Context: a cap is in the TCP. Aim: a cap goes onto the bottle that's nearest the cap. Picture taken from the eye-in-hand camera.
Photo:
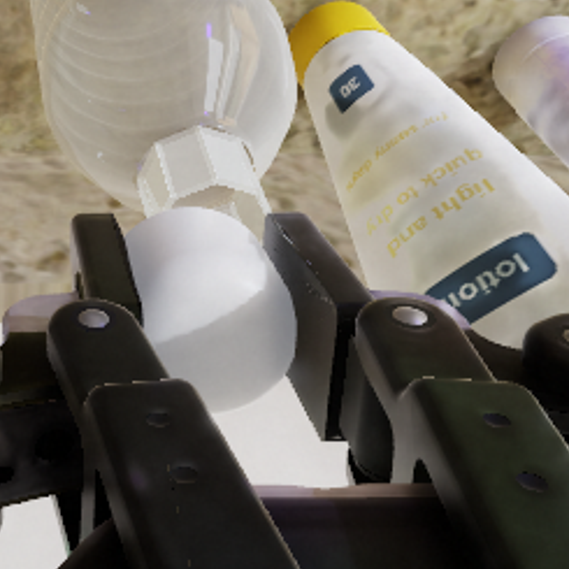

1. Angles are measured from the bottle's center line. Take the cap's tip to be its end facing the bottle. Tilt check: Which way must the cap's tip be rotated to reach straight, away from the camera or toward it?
The tip must be rotated 15° toward the camera.
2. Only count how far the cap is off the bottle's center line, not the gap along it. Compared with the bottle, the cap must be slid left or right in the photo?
Right
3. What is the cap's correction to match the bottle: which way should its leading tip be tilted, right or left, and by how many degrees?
Right, 4 degrees
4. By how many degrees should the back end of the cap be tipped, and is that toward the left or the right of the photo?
4°, toward the left.
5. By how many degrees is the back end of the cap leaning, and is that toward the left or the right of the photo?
4°, toward the right.
